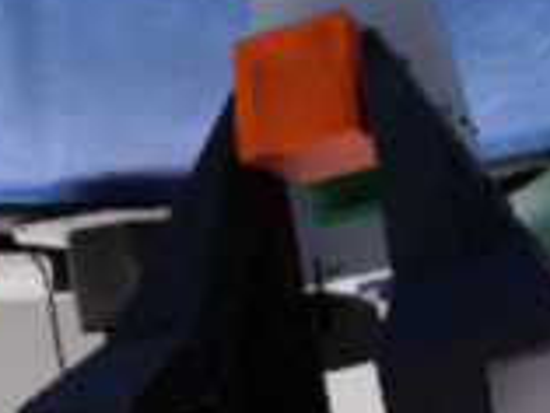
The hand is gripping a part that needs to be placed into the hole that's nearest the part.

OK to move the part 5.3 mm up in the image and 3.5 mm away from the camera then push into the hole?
Not yet. That move goes the wrong way. Tilt the part's tail end 6° toward the camera, pivoting on its leading end. Roll it 3° counterclockwise, as seen from its tail end. Shift the part 5.3 mm down in the image and 3.5 mm away from the camera. Then guide it straight in.

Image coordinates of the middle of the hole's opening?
[366, 151]

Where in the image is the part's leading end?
[346, 116]

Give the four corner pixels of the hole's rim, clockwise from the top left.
[307, 116], [404, 87], [428, 187], [326, 213]

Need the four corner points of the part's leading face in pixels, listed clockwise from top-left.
[289, 78], [393, 47], [411, 158], [300, 184]

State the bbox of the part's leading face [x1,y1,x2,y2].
[289, 47, 411, 184]

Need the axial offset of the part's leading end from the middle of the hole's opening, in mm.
27.5

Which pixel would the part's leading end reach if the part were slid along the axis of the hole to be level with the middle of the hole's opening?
[387, 137]

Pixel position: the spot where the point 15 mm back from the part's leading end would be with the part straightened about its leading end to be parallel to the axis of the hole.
[319, 102]

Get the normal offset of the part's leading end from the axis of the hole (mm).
6.3
